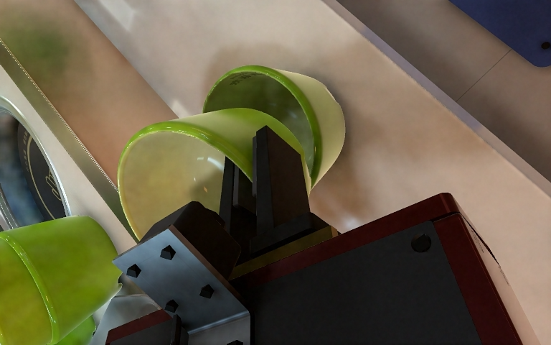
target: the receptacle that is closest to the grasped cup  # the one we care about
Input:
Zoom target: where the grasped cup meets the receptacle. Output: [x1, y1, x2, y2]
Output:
[130, 0, 420, 290]
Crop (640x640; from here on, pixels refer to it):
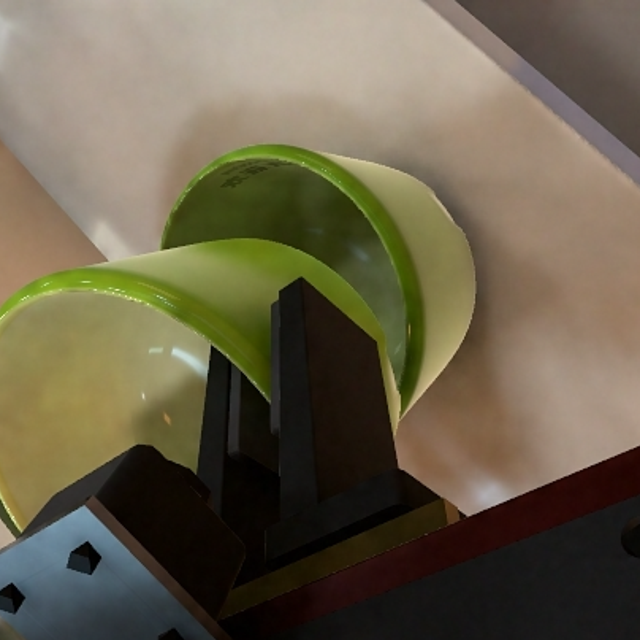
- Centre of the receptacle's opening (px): (269, 317)
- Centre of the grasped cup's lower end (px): (269, 375)
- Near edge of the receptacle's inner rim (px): (392, 263)
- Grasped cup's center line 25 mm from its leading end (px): (228, 410)
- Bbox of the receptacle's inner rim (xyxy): [159, 159, 404, 460]
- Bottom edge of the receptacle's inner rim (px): (326, 458)
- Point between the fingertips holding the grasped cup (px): (295, 341)
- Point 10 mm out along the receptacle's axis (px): (250, 324)
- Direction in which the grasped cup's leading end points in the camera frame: [0.42, -0.42, 0.81]
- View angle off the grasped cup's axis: 39°
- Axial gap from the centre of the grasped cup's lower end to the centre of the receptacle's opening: 13 mm
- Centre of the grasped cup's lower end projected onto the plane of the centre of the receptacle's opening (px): (292, 364)
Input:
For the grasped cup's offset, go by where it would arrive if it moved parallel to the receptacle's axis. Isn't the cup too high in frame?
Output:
No
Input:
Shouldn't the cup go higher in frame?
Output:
Yes
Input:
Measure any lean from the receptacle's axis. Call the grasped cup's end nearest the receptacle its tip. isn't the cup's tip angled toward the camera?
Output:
no
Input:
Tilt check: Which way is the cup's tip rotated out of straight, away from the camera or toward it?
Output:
The tip is rotated 5° away from the camera.
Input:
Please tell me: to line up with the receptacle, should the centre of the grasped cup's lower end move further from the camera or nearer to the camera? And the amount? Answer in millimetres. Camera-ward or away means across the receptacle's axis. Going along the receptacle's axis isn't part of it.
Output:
Further, 2 mm
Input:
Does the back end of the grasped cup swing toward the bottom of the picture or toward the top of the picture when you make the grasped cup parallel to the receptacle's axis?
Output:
Up
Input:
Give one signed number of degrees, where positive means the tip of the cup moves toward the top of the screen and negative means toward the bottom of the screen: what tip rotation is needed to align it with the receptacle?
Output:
-10
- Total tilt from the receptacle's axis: 11°
